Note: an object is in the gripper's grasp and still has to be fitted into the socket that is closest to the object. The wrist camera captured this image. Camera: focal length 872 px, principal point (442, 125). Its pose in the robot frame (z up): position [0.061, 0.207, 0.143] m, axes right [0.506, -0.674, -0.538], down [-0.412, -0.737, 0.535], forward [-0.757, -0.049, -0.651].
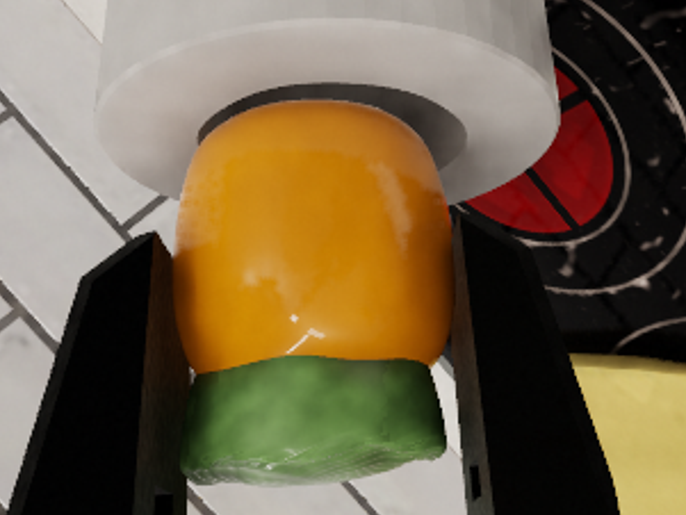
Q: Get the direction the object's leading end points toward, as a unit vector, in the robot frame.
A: [0.03, 0.69, -0.72]
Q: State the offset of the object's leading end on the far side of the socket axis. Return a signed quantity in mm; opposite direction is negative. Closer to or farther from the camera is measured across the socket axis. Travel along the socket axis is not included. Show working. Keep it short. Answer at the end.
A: Leading end at (316, 136), socket at (334, 146)
Gap along the axis ≈ 0.4 mm
Pushed straight in, it lands at (316, 134)
Its miss has a component of 11.7 px closer to the camera
Scale that way ≈ 2.83 px/mm
Offset = 11.7 / 2.83 = 4.1 mm
=> -4.1
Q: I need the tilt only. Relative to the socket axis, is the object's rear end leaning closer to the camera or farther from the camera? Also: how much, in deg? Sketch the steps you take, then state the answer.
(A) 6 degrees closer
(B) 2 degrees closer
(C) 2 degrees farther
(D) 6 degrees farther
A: Leading end at (316, 136)
30 mm back along its center line: (316, 340)
If it were straight, that would be at (317, 339)
The difference has a component of 1.4 px farther from the camera
At about 1.68 px/mm, that's 1.4 / 1.68 = 0.8 mm
Its rear end leans asin(0.8 / 30) = 2° that way, so its leading end points closer to the camera
=> C
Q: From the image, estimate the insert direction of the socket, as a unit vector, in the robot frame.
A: [0.00, 0.69, -0.73]
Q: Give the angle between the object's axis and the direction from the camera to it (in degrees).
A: 66 degrees
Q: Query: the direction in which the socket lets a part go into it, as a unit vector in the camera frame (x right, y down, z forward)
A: [-0.07, -0.90, 0.44]
